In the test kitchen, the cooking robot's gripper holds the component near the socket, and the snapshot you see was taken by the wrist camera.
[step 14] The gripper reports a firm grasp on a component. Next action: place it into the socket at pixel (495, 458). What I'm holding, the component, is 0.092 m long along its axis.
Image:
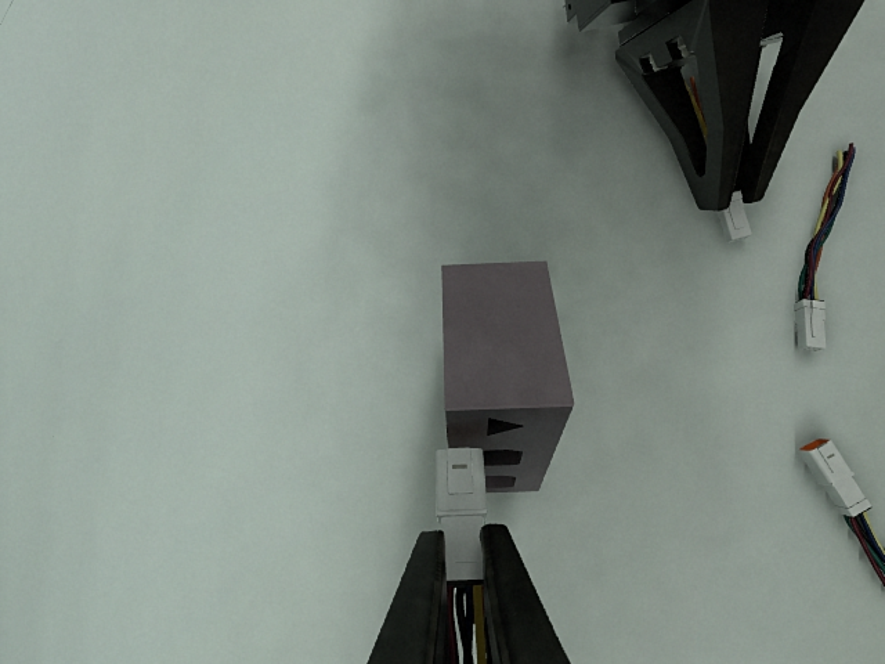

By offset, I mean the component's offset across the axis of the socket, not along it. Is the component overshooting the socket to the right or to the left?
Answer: left
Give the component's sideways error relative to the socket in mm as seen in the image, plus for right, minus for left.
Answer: -9.0 mm
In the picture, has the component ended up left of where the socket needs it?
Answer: Yes
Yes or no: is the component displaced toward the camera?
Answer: Yes
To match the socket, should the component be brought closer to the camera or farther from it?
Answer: Farther
